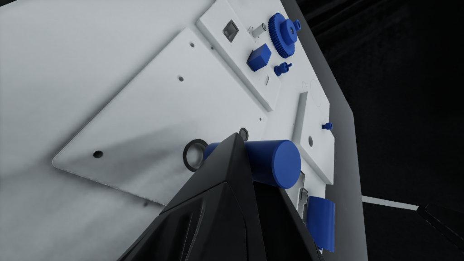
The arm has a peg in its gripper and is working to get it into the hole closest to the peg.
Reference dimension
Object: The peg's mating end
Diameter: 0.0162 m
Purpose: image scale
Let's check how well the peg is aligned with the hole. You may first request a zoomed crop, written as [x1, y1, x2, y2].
[170, 50, 320, 200]
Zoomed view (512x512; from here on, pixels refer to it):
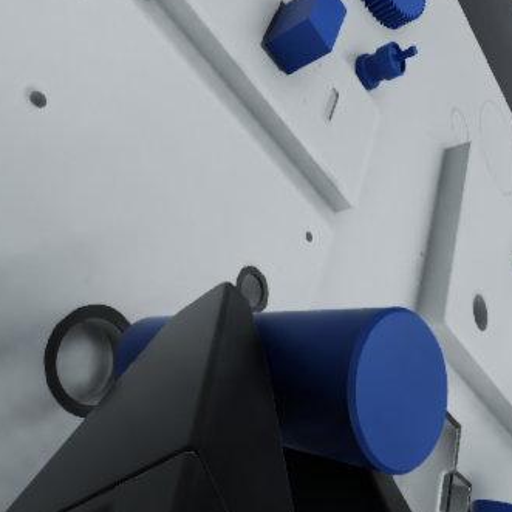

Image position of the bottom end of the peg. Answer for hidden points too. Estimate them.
(154, 362)

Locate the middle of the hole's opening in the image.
(96, 360)

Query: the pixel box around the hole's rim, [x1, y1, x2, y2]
[56, 317, 133, 405]

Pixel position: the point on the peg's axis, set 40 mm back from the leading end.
(329, 380)

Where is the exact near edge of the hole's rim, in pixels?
(55, 361)

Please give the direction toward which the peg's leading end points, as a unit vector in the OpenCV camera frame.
[-0.59, 0.09, 0.81]

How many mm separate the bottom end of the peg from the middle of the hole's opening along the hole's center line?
16.8 mm

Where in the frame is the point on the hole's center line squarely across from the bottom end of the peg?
(145, 360)

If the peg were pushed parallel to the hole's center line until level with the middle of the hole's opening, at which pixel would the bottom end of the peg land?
(104, 362)

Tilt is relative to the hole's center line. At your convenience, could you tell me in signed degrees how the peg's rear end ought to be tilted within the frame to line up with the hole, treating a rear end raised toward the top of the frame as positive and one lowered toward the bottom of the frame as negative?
+3°

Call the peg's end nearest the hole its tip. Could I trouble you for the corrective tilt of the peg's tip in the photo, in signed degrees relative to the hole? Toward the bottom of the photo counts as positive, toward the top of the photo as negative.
+3°

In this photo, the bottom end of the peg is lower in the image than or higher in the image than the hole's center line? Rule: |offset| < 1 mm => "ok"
ok

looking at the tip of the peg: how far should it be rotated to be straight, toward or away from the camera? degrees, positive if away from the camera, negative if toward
-7°

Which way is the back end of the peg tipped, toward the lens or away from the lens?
Toward the lens

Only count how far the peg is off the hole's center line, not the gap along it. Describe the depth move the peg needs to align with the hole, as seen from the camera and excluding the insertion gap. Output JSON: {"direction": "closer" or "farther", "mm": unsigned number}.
{"direction": "closer", "mm": 1.8}

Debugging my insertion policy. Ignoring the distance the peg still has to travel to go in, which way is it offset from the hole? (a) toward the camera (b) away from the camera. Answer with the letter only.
b
